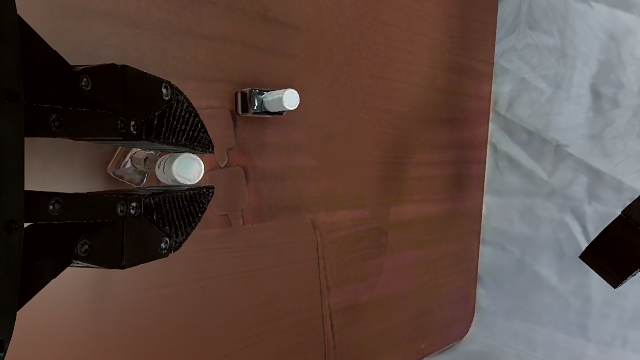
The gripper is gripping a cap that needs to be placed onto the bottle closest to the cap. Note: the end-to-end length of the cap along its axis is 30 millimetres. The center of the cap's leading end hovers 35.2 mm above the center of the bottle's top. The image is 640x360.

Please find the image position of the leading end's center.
(171, 169)
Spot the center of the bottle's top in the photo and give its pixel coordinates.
(151, 162)
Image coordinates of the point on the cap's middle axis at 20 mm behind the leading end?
(182, 169)
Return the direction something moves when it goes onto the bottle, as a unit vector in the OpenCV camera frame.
[-0.61, -0.10, 0.79]
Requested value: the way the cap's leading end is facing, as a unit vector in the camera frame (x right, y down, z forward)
[-0.60, -0.02, 0.80]
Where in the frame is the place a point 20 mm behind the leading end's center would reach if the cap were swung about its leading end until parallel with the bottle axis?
(182, 172)
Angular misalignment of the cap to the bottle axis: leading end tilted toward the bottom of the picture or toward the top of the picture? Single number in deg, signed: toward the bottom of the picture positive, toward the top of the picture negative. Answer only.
5
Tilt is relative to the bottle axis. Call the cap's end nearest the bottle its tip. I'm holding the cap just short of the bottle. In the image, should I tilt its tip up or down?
Up
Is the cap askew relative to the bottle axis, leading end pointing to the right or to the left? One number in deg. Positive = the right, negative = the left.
0
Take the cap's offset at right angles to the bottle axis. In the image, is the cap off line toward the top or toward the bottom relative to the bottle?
Toward the bottom
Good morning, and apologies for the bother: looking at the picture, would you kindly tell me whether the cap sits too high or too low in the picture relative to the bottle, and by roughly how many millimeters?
Too low, by 2 mm
